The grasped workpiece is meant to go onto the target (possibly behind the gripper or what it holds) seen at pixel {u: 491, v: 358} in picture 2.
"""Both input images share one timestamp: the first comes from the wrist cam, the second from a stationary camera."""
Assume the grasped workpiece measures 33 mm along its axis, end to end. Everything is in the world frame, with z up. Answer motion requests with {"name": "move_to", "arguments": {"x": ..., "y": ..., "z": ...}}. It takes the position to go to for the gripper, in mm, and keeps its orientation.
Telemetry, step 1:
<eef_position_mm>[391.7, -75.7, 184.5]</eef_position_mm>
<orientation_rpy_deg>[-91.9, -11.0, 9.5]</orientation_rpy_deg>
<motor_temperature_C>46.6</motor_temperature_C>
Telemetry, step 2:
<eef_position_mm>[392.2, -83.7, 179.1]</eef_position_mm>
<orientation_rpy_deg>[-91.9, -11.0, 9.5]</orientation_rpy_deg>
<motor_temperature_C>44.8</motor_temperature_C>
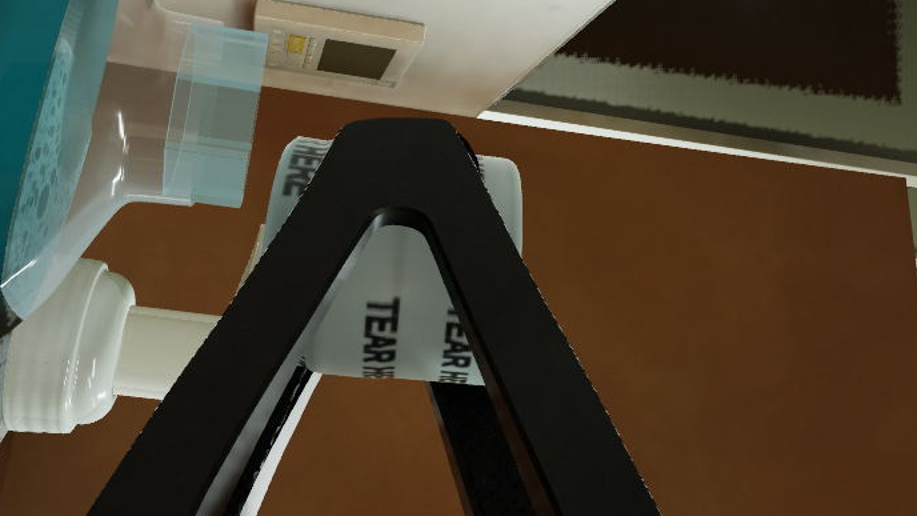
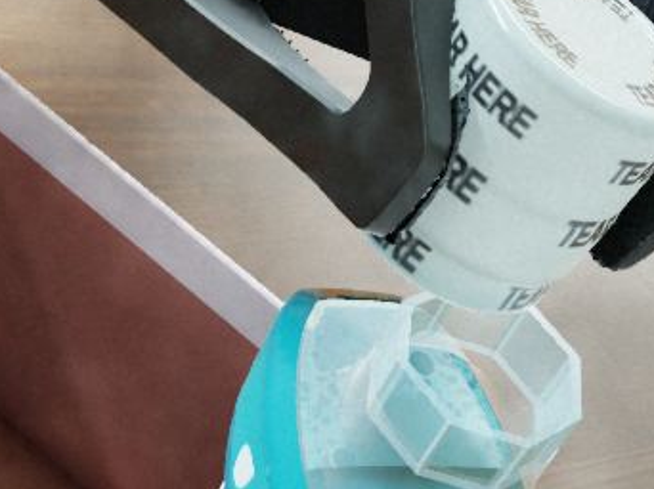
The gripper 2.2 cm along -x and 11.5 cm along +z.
{"name": "move_to", "arguments": {"x": 370.2, "y": -83.7, "z": 294.1}}
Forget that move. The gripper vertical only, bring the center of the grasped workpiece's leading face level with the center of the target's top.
{"name": "move_to", "arguments": {"x": 392.2, "y": -83.7, "z": 172.8}}
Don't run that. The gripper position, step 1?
[391.7, -75.7, 184.5]
